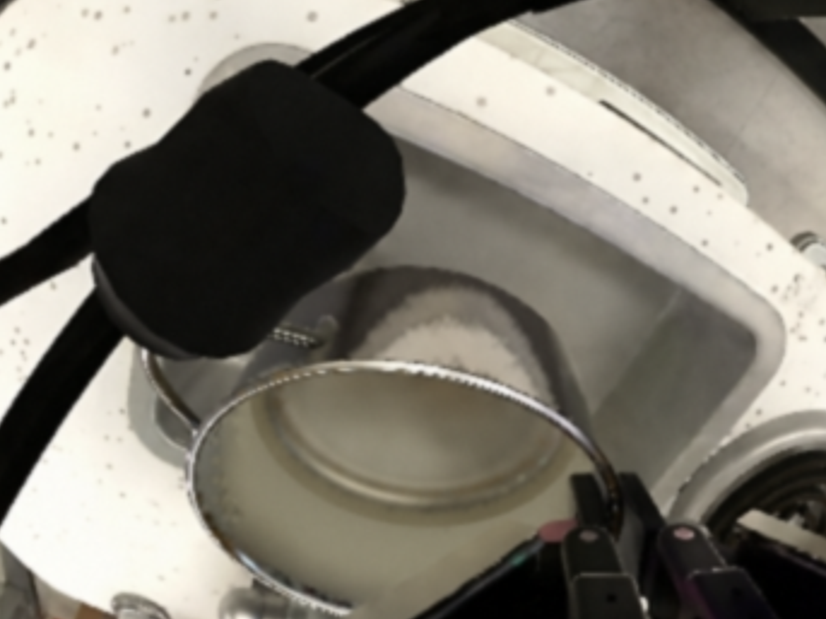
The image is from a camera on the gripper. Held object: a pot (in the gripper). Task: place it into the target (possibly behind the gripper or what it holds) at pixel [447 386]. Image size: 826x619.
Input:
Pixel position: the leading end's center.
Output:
[417, 398]
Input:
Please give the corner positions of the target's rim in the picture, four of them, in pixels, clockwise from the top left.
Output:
[241, 75], [768, 343], [572, 574], [151, 435]
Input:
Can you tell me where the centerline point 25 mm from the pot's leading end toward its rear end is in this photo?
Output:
[410, 447]
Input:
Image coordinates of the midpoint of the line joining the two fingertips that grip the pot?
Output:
[602, 499]
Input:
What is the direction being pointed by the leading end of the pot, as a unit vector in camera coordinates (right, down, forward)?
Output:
[0.03, -0.69, 0.72]
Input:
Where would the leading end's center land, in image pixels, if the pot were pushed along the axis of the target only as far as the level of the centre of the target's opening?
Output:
[418, 381]
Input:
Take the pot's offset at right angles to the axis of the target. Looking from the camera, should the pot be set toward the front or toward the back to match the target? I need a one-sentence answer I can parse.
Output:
It should be set toward the back.
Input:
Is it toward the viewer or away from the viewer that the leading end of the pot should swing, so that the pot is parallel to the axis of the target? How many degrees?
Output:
9° away
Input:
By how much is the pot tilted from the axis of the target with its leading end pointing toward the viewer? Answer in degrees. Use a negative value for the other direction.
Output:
9
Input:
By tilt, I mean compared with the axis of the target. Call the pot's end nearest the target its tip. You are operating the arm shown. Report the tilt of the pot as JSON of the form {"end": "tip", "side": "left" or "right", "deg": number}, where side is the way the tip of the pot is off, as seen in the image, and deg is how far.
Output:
{"end": "tip", "side": "right", "deg": 4}
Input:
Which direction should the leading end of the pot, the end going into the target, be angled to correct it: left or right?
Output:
left
